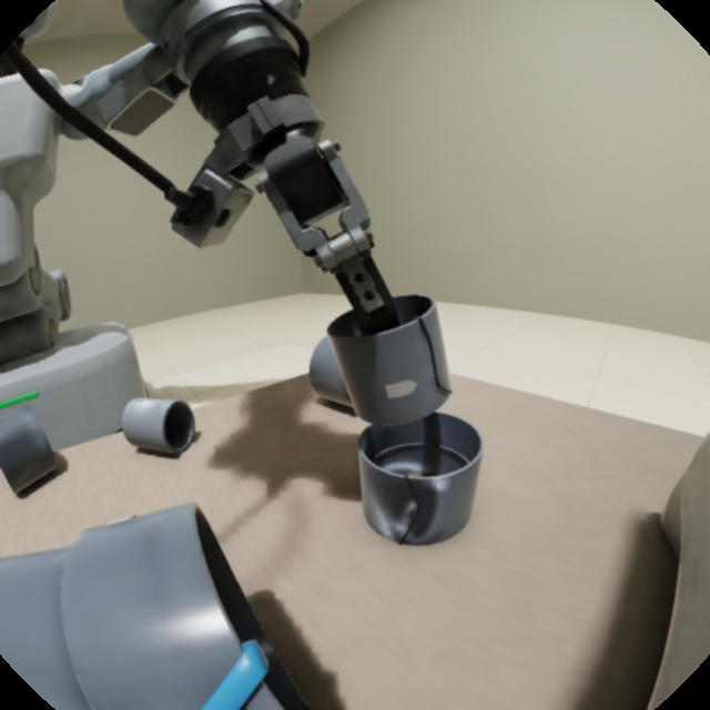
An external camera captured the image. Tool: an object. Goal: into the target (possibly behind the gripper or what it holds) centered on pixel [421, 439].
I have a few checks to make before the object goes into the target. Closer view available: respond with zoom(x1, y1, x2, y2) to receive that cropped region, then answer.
zoom(260, 280, 490, 510)
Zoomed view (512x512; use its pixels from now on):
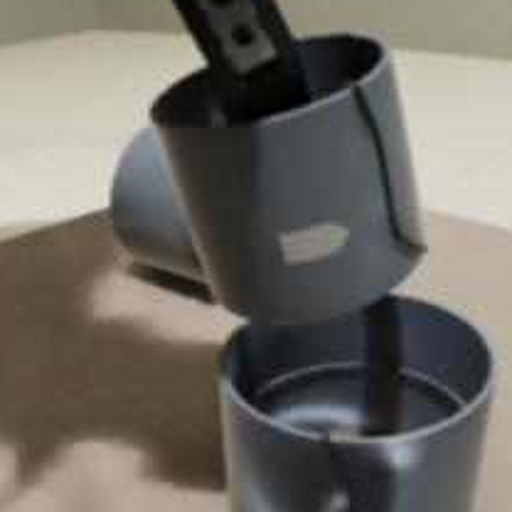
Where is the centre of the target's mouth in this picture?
[358, 354]
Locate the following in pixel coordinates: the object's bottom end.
[319, 256]
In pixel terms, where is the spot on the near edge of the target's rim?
[359, 438]
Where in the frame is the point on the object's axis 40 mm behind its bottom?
[288, 142]
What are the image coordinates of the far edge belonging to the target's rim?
[356, 292]
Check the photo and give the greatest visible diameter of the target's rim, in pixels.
266 px
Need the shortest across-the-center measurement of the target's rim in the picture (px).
144 px
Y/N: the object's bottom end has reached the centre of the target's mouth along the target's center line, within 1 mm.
No
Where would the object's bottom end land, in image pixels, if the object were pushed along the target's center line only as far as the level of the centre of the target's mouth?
[319, 339]
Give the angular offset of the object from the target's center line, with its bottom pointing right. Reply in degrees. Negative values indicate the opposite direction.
12
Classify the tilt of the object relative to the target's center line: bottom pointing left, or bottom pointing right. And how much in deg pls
Right, 12 deg
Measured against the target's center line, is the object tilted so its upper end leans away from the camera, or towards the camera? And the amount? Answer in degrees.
Towards, 8 deg
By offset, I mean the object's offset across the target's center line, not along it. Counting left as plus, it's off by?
12.8 mm
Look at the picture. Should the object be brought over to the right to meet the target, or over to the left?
right
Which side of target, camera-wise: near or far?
Far.
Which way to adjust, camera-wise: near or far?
Near.
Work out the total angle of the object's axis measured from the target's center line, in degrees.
14 deg
